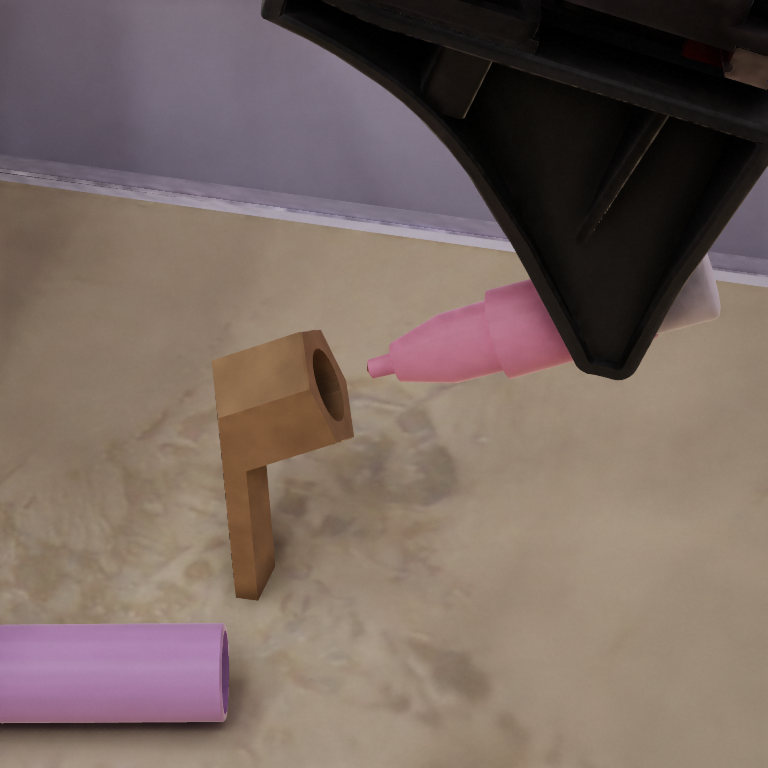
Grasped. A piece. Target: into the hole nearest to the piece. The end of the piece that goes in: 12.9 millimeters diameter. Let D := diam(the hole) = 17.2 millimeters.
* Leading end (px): [366, 370]
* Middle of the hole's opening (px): [328, 385]
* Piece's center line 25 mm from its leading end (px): [473, 341]
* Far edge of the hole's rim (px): [338, 381]
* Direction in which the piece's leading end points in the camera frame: [-0.94, 0.25, 0.24]
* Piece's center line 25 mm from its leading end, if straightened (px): [471, 336]
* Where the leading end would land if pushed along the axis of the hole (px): [322, 384]
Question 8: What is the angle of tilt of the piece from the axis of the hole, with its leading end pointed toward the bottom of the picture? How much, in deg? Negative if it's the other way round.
-3
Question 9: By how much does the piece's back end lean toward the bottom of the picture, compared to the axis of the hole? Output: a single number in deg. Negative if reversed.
3
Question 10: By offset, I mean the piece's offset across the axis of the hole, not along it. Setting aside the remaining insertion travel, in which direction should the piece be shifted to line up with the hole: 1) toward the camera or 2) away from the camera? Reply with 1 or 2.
2
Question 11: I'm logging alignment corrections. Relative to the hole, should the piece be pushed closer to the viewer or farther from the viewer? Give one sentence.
It should be pushed farther from the viewer.
